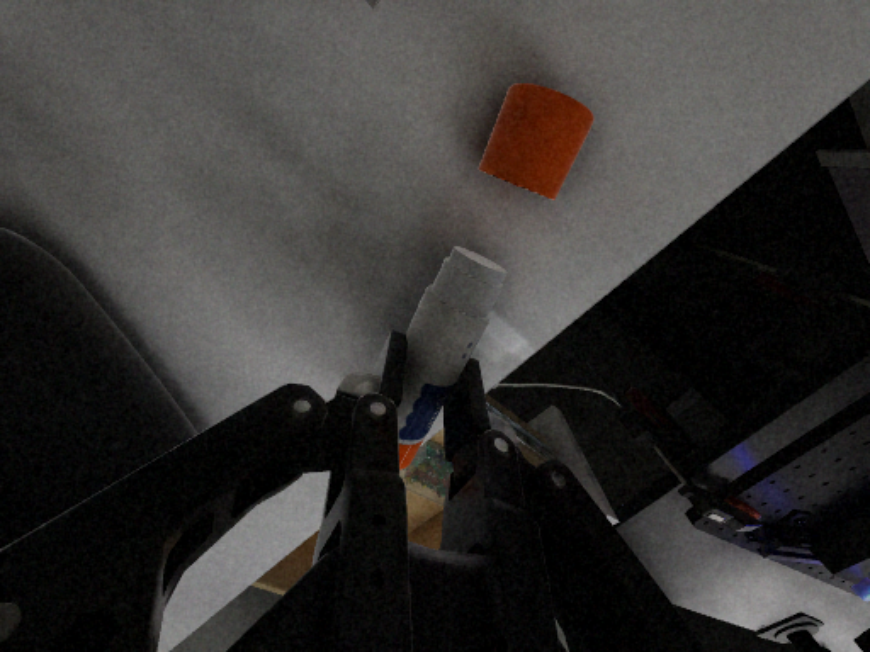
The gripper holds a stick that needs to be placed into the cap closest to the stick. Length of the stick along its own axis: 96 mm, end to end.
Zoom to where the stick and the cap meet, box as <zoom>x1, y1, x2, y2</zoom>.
<zoom>260, 130, 620, 490</zoom>
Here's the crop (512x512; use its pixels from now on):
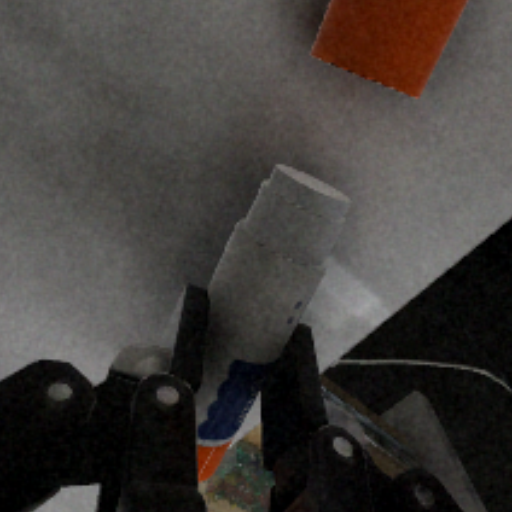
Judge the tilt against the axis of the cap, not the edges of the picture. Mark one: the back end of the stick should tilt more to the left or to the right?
right
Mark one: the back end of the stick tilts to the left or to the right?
left
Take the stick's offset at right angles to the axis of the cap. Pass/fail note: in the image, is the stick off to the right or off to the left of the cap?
Off to the left
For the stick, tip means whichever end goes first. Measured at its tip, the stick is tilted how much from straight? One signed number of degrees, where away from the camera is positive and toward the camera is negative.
+5°
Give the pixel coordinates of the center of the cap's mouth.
(363, 77)
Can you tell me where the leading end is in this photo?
(313, 182)
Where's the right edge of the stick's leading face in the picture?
(351, 201)
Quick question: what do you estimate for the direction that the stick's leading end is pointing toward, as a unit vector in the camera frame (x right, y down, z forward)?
[0.41, -0.84, -0.36]
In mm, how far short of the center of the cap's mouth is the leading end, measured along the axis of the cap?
26 mm
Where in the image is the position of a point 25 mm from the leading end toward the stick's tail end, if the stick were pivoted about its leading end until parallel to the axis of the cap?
(277, 266)
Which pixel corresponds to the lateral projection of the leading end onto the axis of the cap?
(318, 181)
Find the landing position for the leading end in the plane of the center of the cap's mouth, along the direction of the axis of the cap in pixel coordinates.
(360, 75)
